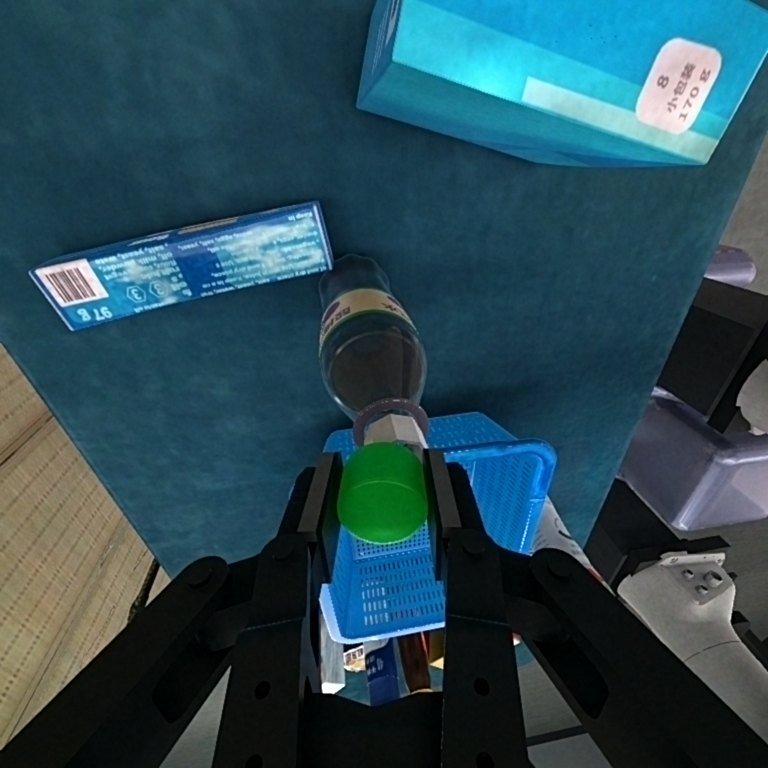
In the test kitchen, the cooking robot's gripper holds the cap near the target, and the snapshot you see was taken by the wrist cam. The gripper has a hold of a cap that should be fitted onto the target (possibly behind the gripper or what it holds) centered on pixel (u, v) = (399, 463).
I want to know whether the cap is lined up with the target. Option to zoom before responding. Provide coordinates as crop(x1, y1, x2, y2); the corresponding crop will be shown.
crop(320, 370, 490, 540)
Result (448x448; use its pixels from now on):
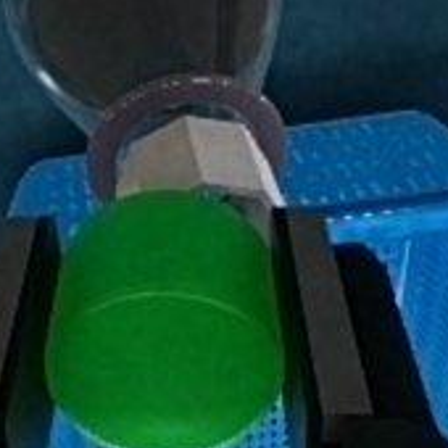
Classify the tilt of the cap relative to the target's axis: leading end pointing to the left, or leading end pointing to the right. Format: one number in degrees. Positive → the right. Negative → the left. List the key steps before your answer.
Leading end at (167, 278)
10 mm back along its center line: (165, 328)
If it were straight, that would be at (178, 334)
The difference has a component of 11.0 px to the left
At about 7.48 px/mm, that's 11.0 / 7.48 = 1.5 mm
Its tail end leans asin(1.5 / 10) = 9° that way, so its leading end points to the right
Answer: 9
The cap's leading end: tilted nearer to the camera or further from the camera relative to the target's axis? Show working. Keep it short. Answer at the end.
If it were straight, the cap would be seen about 48° from end-on
It's seen about 40° from end-on
Its tail end leans 48 - 40 = 8° nearer to the camera, so its leading end points further from the camera
Answer: further
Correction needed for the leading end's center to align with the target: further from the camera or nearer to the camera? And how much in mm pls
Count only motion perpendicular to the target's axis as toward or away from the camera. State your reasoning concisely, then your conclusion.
Leading end at (167, 278), target at (210, 246)
Gap along the axis ≈ 5.6 mm
Pushed straight on, it lands at (161, 250)
Its miss has a component of 7.3 px nearer to the camera
Scale that way ≈ 4.77 px/mm
Offset = 7.3 / 4.77 = 1.5 mm
Answer: further, 1.5 mm
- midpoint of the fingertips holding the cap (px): (164, 293)
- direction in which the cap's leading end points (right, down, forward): [0.02, -0.43, 0.90]
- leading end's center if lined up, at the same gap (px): (217, 273)
